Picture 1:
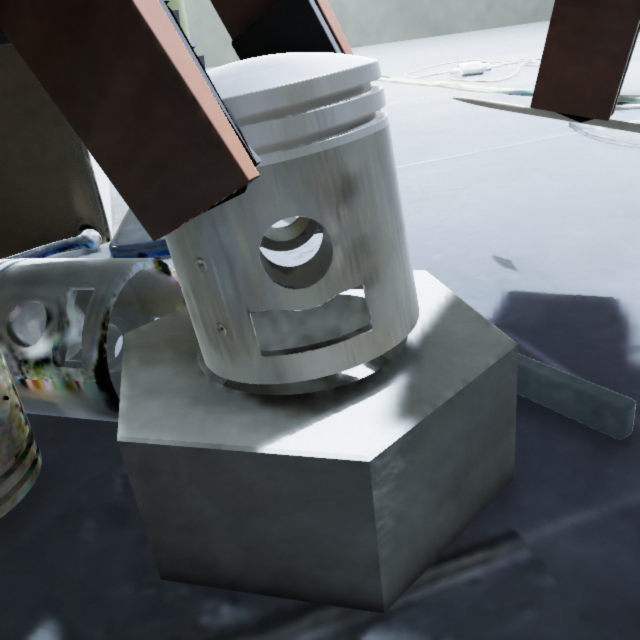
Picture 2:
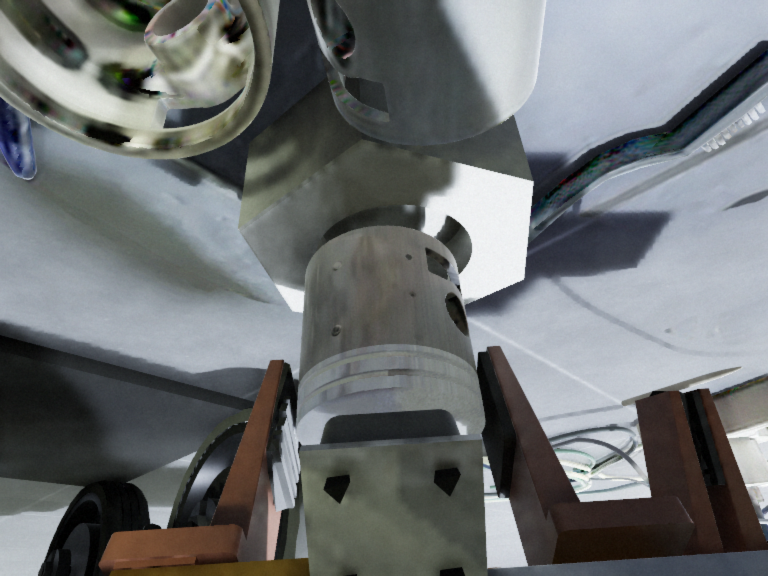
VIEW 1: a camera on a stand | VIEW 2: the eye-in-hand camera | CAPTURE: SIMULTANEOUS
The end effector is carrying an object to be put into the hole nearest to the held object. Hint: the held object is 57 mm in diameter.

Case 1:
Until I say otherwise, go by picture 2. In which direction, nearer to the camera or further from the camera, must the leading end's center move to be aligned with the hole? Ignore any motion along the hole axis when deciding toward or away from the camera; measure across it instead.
Nearer
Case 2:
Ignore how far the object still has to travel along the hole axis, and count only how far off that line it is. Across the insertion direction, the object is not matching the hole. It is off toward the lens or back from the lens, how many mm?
Back from the lens, 5.6 mm.
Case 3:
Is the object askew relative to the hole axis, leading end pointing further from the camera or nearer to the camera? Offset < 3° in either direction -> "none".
Further
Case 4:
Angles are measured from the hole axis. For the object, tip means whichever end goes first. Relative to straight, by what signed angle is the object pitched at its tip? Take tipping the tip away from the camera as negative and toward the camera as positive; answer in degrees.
-6°
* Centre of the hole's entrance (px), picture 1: [302, 336]
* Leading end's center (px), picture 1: [310, 327]
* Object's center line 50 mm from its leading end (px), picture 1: [264, 133]
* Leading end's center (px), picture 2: [381, 280]
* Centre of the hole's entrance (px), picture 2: [394, 257]
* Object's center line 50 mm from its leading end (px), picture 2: [389, 401]
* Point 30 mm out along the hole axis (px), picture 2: [399, 328]
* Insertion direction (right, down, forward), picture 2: [-0.05, -0.84, 0.54]
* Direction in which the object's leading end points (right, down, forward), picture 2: [-0.05, -0.78, 0.63]
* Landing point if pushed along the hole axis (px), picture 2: [381, 267]
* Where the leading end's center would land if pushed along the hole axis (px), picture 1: [313, 347]
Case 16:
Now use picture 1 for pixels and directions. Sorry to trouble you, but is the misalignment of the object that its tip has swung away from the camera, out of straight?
No
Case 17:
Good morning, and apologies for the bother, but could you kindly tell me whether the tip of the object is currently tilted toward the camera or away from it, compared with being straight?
Toward
